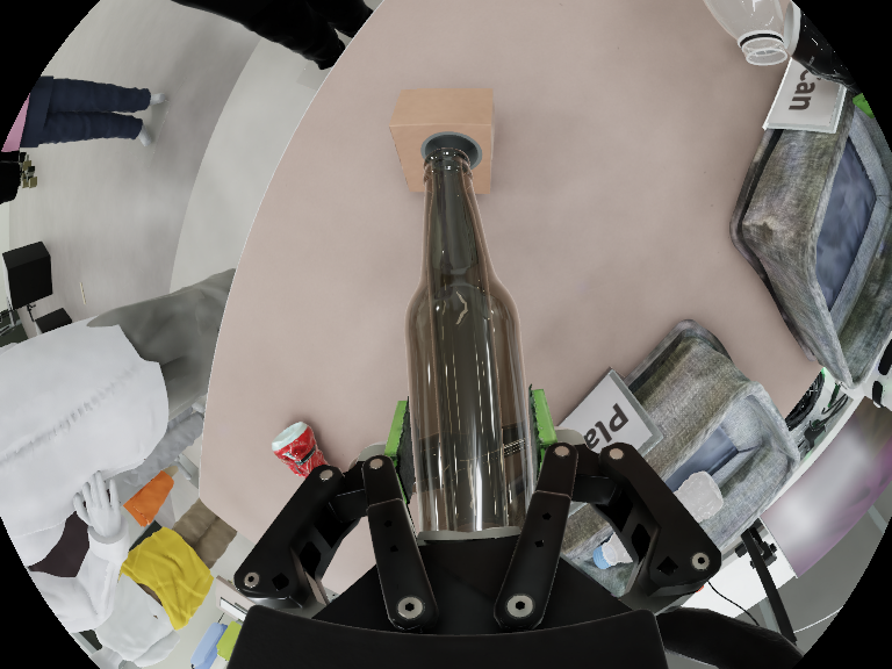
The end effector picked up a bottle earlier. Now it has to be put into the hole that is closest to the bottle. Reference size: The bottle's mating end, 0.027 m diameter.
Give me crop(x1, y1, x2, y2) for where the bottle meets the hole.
crop(280, 100, 530, 350)
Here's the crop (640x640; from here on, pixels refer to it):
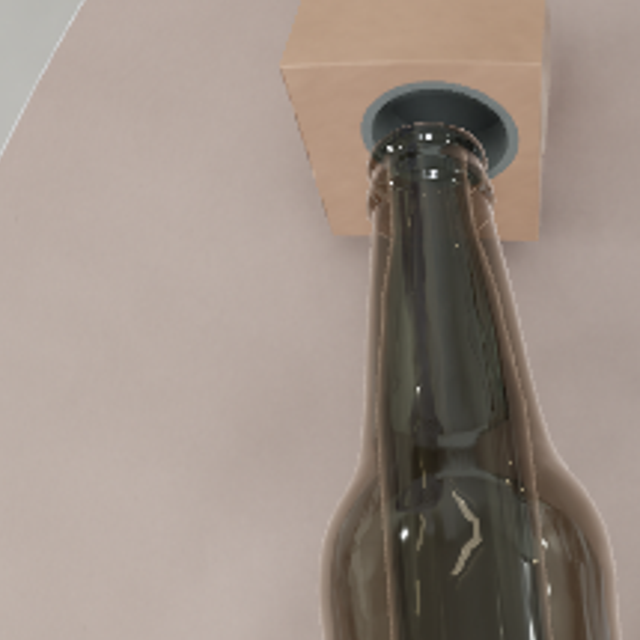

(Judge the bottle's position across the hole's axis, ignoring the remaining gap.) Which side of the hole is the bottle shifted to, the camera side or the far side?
The far side, 2.4 mm.

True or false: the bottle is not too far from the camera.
False

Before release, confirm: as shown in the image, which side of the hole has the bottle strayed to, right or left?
Left

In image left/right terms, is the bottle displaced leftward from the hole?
Yes

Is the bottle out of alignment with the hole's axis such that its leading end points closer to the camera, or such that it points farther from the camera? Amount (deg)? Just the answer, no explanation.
2° closer

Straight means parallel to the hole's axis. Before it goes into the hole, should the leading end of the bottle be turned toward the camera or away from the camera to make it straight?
away

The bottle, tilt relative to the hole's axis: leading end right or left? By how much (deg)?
11° left

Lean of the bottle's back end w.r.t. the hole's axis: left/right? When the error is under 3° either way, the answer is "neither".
Right
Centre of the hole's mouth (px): (439, 137)
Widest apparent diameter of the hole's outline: 137 px
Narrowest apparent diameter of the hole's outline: 91 px
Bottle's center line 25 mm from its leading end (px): (435, 247)
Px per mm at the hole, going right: 4.6
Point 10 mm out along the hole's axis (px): (434, 169)
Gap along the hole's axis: 4.4 mm
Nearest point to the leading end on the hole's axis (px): (437, 151)
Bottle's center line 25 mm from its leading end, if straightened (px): (411, 244)
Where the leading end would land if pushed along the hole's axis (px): (427, 143)
